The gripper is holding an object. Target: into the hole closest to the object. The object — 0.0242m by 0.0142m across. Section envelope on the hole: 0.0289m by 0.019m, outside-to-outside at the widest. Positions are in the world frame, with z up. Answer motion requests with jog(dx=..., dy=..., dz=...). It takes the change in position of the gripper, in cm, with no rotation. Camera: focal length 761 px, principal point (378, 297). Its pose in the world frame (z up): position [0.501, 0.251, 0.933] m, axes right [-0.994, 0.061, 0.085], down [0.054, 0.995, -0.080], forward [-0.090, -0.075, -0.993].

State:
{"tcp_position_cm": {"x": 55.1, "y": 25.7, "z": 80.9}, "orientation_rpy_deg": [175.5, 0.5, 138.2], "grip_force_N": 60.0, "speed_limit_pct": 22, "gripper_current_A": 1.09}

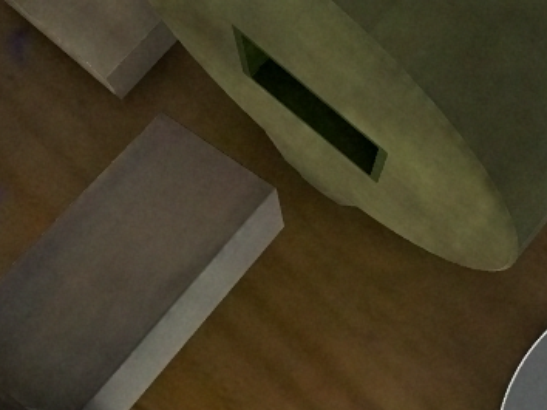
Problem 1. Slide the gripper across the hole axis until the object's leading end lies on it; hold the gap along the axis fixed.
jog(dx=-0.3, dy=0.3, dz=0.0)
